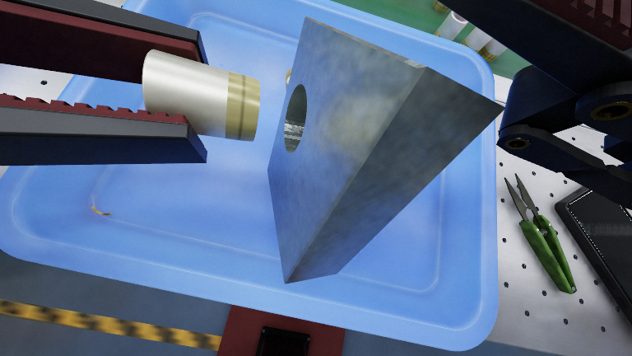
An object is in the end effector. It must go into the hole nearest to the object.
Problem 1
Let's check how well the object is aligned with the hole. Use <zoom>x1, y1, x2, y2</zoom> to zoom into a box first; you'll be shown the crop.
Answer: <zoom>120, 0, 330, 210</zoom>
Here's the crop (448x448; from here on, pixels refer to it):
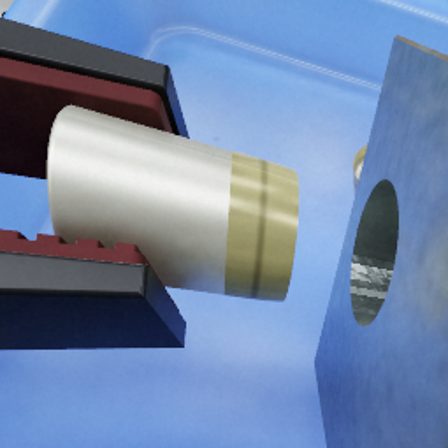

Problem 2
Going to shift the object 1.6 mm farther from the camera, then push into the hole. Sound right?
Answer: Not yet. That move goes the wrong way. Move the object 1.6 mm closer to the camera. Then push it straight in.

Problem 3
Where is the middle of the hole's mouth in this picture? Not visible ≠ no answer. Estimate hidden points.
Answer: (370,256)

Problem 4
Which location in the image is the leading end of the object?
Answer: (287,238)

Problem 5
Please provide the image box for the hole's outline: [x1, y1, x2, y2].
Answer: [350, 179, 398, 326]

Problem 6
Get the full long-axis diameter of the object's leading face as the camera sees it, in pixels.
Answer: 133 px

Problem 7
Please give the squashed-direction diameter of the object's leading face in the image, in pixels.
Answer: 17 px

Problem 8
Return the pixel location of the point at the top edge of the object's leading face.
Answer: (294,169)

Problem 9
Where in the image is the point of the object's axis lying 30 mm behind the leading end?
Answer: (77,195)

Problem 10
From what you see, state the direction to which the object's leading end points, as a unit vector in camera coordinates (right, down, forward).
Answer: [0.89, 0.05, 0.45]

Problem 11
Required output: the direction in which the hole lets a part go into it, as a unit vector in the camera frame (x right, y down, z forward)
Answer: [0.90, 0.06, 0.44]

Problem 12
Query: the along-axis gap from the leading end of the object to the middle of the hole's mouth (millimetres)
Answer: 15.6 mm

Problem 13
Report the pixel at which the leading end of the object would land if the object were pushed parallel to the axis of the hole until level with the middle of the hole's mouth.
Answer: (368,255)
